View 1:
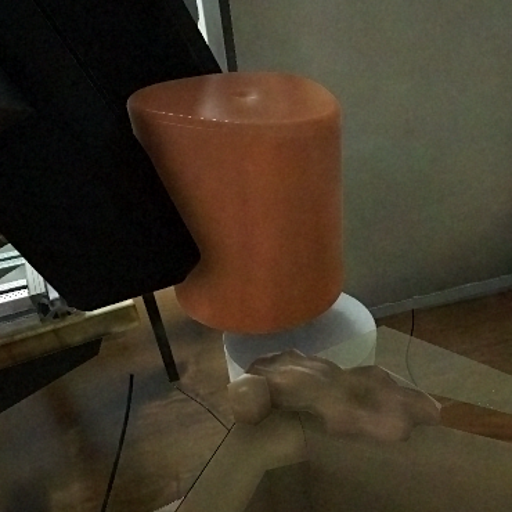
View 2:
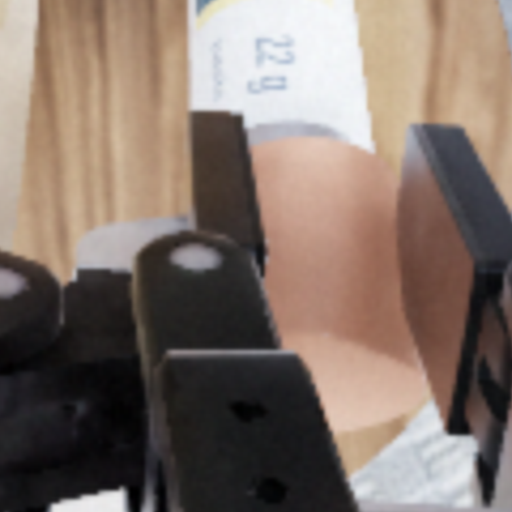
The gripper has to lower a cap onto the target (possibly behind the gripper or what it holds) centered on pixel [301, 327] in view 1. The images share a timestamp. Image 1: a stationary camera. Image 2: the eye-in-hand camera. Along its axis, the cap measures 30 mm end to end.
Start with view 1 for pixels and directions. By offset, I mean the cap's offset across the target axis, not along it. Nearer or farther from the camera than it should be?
farther

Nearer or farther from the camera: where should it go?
nearer

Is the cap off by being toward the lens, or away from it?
Away from the lens, 3.3 mm.

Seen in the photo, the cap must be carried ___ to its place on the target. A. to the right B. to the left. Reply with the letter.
A
